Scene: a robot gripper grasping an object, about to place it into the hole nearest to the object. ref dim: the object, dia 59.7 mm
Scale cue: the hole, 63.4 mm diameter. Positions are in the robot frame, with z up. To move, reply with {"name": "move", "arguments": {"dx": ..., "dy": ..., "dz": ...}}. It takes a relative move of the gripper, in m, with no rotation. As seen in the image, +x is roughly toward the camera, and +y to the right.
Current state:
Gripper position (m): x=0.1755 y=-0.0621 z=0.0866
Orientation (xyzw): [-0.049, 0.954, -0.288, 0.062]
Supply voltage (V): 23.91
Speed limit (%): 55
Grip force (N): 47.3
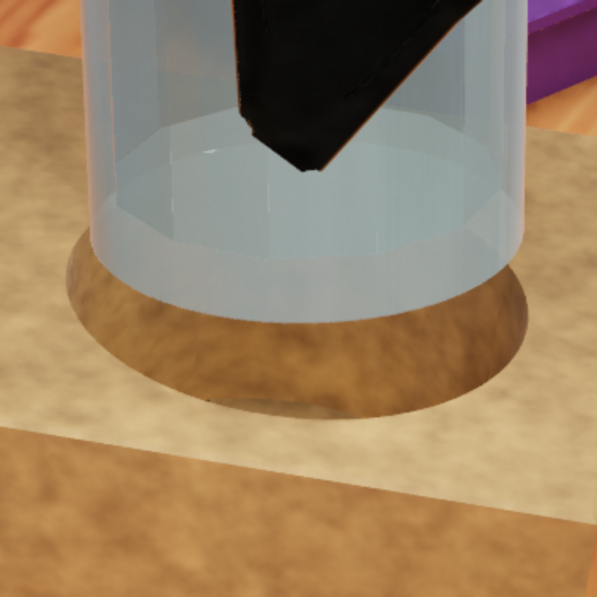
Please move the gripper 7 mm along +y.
{"name": "move", "arguments": {"dx": 0.0000, "dy": 0.0070, "dz": 0.0000}}
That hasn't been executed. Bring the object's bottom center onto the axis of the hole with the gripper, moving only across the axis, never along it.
{"name": "move", "arguments": {"dx": 0.0085, "dy": 0.0005, "dz": 0.0000}}
